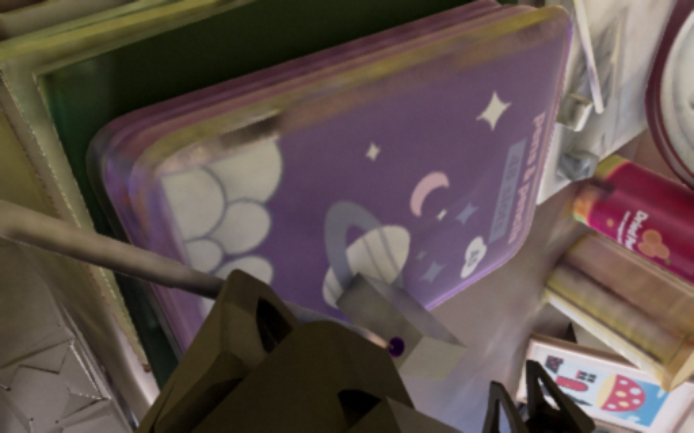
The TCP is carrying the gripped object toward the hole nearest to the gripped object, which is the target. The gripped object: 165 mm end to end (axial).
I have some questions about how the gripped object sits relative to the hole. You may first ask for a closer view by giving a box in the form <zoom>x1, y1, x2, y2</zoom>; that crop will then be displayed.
<zoom>330, 260, 470, 400</zoom>
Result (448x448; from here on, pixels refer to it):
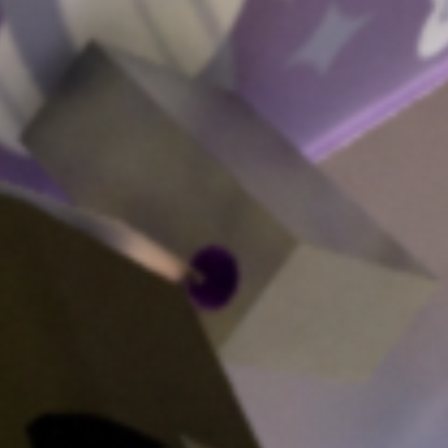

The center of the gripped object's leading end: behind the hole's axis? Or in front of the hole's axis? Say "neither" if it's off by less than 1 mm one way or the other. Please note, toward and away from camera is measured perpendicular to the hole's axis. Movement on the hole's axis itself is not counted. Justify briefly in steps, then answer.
Leading end at (201, 278), hole at (212, 277)
Gap along the axis ≈ 2.9 mm
Pushed straight in, it lands at (212, 280)
Its miss has a component of 1.2 px toward the viewer
Scale that way ≈ 5.94 px/mm
Offset = 1.2 / 5.94 = 0.2 mm
Answer: neither
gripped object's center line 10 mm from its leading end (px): (162, 265)
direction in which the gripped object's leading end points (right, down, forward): [0.61, 0.36, 0.71]
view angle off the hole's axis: 33°
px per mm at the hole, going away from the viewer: 5.9
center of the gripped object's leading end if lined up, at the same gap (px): (201, 275)
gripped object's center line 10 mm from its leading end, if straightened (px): (162, 269)
